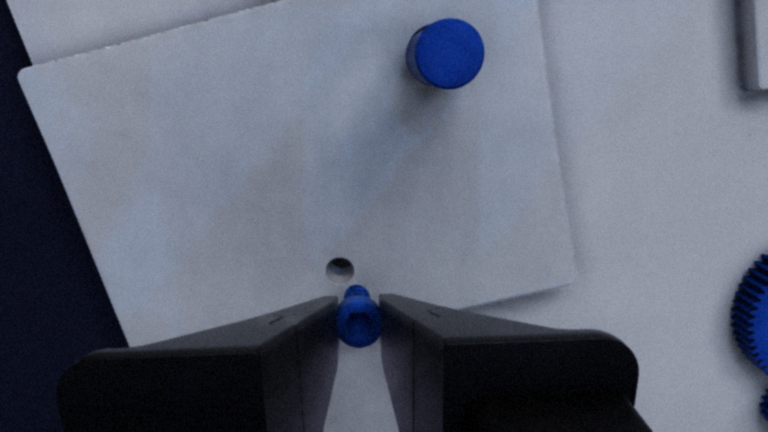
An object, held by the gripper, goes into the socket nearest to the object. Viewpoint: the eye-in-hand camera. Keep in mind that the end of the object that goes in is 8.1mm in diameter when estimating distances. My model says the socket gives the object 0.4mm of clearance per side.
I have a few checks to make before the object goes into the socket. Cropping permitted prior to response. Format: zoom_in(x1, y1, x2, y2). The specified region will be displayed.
zoom_in(260, 240, 390, 370)
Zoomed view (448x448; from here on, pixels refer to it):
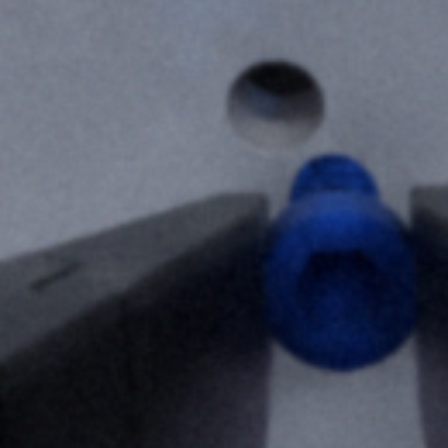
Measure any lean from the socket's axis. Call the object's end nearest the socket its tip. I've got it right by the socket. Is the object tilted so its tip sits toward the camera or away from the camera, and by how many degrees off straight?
Tip away from the camera, 10°
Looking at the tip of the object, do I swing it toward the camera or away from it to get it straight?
Toward
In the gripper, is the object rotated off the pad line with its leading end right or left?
Left
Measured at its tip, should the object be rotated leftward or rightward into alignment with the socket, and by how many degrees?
Rightward, 2°
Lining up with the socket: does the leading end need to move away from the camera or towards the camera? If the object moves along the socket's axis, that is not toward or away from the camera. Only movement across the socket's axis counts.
Towards
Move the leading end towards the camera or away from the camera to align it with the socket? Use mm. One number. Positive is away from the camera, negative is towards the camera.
-4.4
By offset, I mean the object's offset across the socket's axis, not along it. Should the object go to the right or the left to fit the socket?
It should go to the left.
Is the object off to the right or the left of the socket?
It's off to the right.
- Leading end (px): [334, 195]
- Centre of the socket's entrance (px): [275, 107]
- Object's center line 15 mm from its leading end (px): [338, 245]
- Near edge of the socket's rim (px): [280, 62]
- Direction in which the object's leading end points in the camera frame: [-0.07, -0.12, 0.99]
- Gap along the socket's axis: 8.4 mm
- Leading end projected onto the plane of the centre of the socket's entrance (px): [337, 158]
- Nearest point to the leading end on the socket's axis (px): [268, 143]
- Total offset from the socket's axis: 7.8 mm
